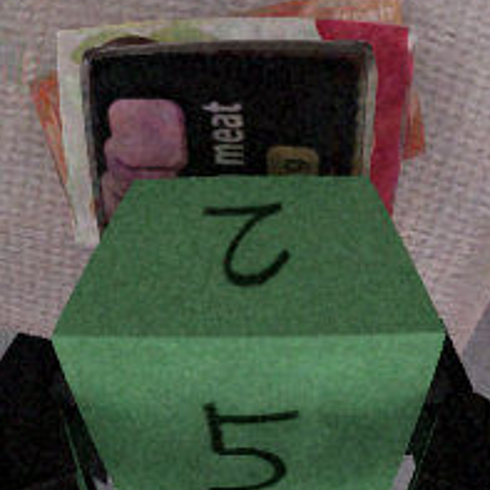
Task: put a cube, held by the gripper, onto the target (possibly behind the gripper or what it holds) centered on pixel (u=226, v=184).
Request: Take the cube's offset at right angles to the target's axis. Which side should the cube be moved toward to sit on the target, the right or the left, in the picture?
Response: left
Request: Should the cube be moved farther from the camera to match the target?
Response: No
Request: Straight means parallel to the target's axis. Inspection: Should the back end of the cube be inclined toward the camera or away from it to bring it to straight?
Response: The back end should be inclined 5° toward the camera.
